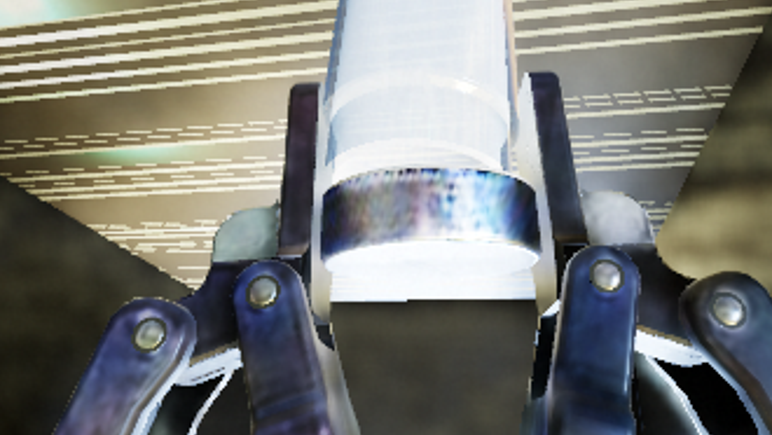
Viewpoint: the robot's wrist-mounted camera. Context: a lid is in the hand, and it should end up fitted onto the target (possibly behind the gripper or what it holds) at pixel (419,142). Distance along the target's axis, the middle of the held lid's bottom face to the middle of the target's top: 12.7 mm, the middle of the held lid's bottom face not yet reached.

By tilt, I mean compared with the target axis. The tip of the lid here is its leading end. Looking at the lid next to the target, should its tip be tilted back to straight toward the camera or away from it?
Its tip should be tilted back away from the camera.
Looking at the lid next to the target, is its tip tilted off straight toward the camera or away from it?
Its tip is tilted off toward the camera.
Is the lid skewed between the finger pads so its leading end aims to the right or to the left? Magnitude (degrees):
1° right
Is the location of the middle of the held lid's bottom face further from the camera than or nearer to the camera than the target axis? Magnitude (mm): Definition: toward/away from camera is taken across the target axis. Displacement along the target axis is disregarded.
2.7 mm further
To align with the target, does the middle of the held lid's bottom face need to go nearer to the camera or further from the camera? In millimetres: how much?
2.7 mm nearer
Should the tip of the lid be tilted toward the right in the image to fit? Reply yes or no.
yes
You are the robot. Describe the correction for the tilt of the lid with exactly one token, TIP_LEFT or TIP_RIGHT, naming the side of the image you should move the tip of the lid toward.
TIP_RIGHT
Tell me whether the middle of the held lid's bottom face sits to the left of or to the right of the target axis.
right
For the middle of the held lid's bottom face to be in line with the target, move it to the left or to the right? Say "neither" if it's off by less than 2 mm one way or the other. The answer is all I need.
left
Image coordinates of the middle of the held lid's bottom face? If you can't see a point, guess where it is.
[428, 201]
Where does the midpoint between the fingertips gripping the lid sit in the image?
[423, 93]
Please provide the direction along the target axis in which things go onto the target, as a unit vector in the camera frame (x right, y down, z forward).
[0.04, -0.87, 0.49]
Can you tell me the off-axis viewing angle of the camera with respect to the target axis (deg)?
57
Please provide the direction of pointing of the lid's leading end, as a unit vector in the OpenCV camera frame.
[-0.03, -0.94, 0.33]
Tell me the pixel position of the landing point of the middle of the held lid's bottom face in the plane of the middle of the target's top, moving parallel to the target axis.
[430, 149]
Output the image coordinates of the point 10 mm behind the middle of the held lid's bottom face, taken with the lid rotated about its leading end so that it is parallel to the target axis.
[426, 245]
